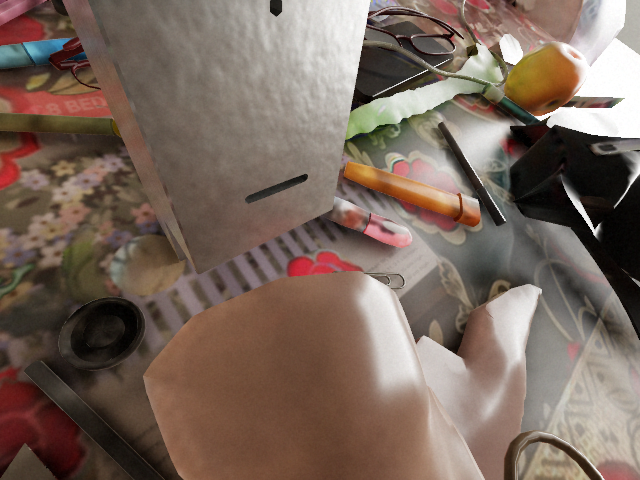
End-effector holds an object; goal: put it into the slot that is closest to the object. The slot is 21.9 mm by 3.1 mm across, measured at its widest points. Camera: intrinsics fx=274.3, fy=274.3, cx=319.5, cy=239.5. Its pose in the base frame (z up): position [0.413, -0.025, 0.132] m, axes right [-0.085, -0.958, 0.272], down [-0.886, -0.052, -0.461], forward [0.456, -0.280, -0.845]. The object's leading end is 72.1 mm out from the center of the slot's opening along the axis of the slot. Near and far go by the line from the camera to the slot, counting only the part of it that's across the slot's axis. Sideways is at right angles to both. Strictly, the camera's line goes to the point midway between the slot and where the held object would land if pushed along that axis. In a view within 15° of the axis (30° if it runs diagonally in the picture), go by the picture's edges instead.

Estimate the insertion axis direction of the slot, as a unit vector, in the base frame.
[0.82, 0.50, -0.28]
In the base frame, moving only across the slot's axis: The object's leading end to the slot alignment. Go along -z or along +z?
-z
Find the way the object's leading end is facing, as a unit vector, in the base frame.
[0.84, 0.50, -0.21]
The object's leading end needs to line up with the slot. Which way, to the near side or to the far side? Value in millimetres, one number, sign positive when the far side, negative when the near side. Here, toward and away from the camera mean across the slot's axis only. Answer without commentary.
8.3
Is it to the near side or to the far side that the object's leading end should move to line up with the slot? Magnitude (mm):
8.3 mm to the far side
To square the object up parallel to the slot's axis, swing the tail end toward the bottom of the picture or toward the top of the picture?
up
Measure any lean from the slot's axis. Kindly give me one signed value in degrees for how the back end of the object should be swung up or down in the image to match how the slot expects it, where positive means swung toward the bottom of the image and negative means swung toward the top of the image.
-3°
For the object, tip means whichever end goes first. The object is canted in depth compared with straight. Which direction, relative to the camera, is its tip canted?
Toward the camera
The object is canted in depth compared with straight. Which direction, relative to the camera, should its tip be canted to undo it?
Away from the camera
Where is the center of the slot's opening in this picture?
[278, 188]
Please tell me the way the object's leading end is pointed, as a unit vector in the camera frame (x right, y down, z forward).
[-0.61, -0.67, 0.42]
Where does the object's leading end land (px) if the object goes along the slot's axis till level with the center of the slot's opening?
[253, 183]
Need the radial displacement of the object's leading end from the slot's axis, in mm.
9.2
